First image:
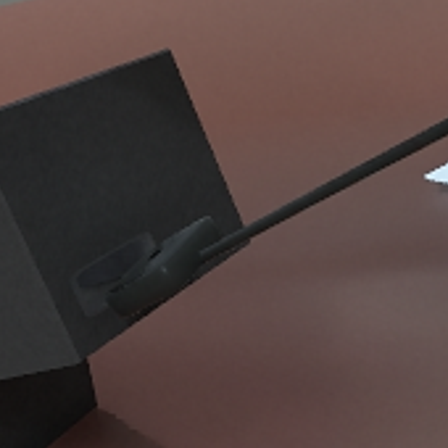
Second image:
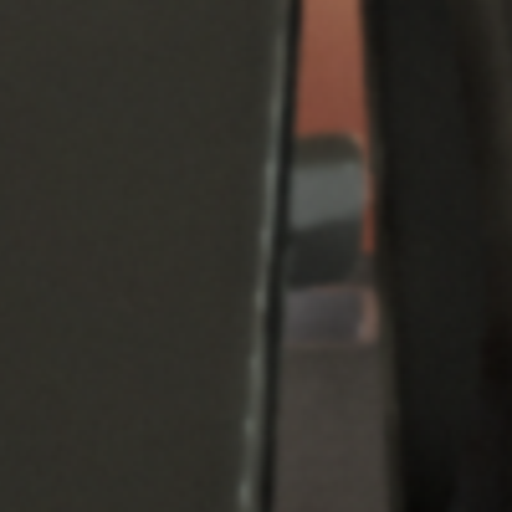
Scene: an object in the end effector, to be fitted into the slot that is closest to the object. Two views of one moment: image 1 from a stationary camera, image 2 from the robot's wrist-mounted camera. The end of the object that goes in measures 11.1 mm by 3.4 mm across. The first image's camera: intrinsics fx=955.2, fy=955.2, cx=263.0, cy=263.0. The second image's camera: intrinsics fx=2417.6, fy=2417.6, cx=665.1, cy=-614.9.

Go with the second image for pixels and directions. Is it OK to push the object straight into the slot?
Not yet. Tilt the object's rear end 2.5° left and 10.1° away from the camera, pivoting on its leading end. Roll it 10.1° clockwise, as seen from its rear end. Move the object 2 mm towards the camera. Then push it straight in.

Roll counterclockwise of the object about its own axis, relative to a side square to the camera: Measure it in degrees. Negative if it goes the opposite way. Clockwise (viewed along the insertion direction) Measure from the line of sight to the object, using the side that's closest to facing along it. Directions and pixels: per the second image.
11.0

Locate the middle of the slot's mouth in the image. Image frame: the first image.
(119, 272)

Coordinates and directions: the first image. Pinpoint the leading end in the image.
(133, 284)

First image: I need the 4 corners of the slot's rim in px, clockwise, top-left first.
(73, 275), (144, 234), (160, 270), (91, 315)

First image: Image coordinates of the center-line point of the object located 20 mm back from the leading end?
(257, 217)

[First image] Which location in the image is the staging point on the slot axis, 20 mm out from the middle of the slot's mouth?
(261, 233)

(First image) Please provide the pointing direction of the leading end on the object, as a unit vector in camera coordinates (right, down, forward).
[-0.67, 0.33, 0.66]

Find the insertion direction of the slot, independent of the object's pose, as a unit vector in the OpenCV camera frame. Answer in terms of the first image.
[-0.78, 0.20, 0.60]

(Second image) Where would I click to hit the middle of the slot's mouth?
(262, 317)

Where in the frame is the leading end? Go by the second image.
(269, 279)

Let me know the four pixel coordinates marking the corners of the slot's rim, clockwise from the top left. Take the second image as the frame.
(164, 292), (364, 289), (363, 341), (157, 345)

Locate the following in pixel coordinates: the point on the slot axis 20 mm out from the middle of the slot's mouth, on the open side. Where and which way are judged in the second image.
(267, 41)

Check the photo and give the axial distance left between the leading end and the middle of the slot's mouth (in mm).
2

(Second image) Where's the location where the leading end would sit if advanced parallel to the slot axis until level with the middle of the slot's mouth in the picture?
(268, 298)

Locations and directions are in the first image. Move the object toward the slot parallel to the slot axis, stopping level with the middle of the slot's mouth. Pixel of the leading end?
(123, 287)
